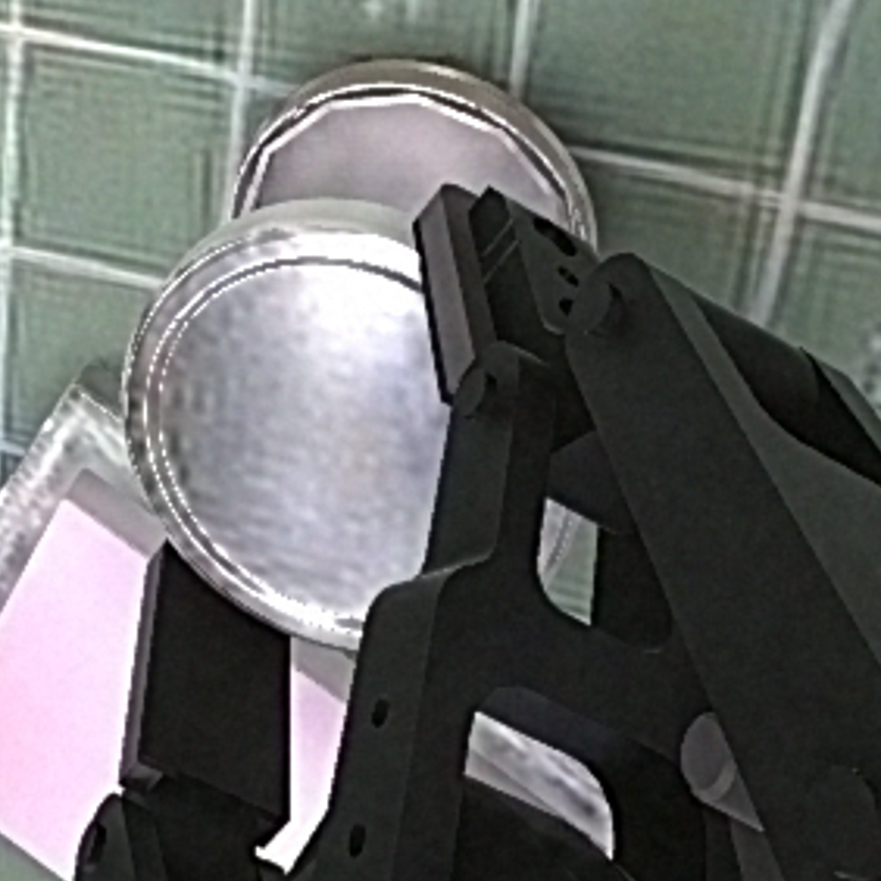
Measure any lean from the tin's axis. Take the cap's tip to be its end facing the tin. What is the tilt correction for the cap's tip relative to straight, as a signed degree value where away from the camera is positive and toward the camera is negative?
-4°
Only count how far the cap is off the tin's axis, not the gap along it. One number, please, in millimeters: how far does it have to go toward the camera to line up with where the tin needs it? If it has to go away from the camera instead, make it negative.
+4.0 mm
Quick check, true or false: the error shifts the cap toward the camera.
False
